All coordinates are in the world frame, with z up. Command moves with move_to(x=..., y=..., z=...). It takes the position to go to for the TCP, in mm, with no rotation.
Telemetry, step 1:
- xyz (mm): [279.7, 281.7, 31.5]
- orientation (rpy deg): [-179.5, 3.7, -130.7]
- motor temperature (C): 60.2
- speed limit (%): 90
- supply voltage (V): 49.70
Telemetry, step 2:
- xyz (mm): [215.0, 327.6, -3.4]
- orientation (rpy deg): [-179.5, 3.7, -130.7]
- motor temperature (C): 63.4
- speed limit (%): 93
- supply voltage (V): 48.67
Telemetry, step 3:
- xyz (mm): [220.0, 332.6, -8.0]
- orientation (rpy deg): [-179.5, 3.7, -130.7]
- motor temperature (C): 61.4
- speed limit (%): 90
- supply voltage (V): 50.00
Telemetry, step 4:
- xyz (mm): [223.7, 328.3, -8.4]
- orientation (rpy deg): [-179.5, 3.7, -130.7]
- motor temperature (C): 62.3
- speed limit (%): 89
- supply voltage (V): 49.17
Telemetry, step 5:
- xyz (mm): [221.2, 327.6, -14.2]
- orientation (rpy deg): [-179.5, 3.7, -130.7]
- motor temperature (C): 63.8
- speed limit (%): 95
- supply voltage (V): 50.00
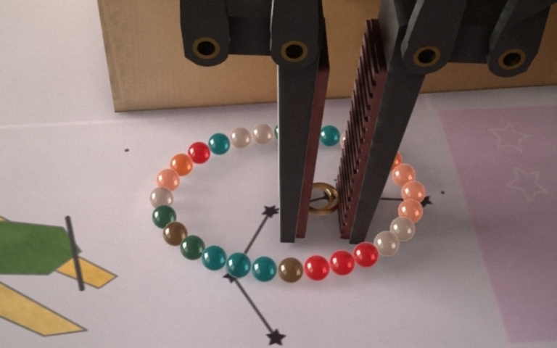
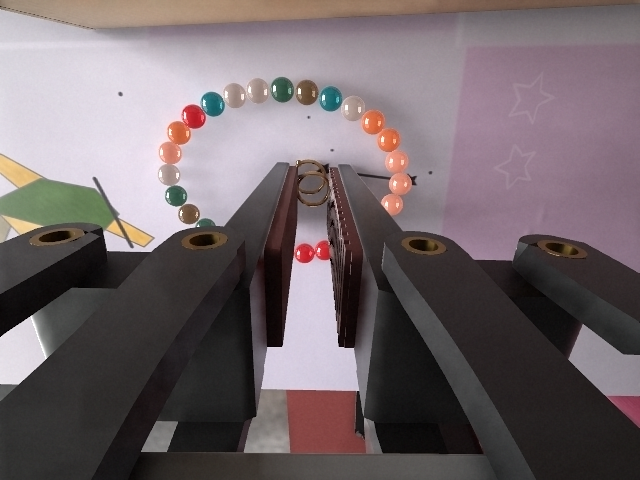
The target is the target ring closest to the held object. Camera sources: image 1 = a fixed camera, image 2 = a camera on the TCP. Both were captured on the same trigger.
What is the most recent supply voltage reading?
50.00 V
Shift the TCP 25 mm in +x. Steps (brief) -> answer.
Now at [221.2, 327.6, -14.2]
Move by [25.0, 0.0, 0.0]
x: 221.2 + 25.0 = 246.2
y: 327.6 + 0.0 = 327.6
z: -14.2 + 0.0 = -14.2
Answer: move_to(x=246.2, y=327.6, z=-14.2)
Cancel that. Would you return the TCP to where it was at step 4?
move_to(x=223.7, y=328.3, z=-8.4)
